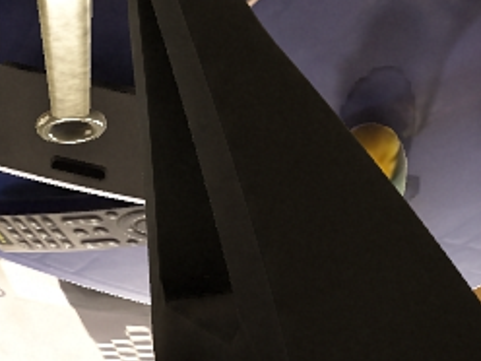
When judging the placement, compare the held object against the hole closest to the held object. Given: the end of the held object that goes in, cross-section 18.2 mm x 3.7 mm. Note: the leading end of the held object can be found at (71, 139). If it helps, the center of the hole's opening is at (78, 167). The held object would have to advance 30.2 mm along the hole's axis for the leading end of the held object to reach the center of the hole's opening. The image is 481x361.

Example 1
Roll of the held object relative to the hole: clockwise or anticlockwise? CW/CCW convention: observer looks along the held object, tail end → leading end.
Anticlockwise

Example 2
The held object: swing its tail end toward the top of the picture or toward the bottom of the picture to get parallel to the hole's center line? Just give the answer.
Down

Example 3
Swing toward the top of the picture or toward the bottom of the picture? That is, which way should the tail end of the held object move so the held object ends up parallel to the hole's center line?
Down

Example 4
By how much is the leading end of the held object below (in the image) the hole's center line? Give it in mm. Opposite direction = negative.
-4.8

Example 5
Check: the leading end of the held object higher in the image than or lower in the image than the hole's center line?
Higher
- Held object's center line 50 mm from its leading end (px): (66, 37)
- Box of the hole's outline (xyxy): [49, 155, 107, 179]
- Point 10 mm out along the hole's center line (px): (78, 164)
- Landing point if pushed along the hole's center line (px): (71, 153)
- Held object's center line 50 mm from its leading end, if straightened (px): (71, 97)
